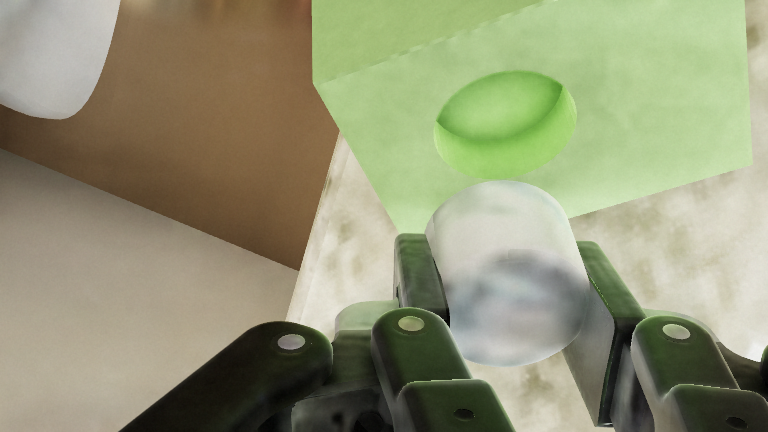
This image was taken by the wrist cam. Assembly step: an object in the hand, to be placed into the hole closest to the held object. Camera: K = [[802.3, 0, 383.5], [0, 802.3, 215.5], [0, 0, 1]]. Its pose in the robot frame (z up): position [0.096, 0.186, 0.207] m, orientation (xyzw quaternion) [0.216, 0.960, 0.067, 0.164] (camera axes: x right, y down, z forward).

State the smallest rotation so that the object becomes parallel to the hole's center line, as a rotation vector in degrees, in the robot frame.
[-11, 3, -2]

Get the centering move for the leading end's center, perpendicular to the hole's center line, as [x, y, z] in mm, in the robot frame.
[-8.3, -1.8, 1.5]

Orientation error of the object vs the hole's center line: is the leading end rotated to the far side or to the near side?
far side

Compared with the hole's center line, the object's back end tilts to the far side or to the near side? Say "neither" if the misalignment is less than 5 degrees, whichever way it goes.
near side

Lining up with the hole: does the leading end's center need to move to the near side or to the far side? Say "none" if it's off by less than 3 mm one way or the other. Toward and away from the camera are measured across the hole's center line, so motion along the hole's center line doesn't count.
near side

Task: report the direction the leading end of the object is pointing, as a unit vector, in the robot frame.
[0.06, -0.49, -0.87]

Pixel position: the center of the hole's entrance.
[504, 128]

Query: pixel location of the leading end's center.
[496, 241]

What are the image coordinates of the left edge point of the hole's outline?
[435, 145]

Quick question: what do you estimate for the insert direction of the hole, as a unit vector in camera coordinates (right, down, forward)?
[-0.07, -0.74, 0.67]

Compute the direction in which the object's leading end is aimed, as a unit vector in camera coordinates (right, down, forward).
[-0.02, -0.59, 0.81]

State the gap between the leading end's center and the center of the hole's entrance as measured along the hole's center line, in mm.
28.1 mm

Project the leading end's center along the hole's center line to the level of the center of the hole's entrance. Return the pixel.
[476, 149]
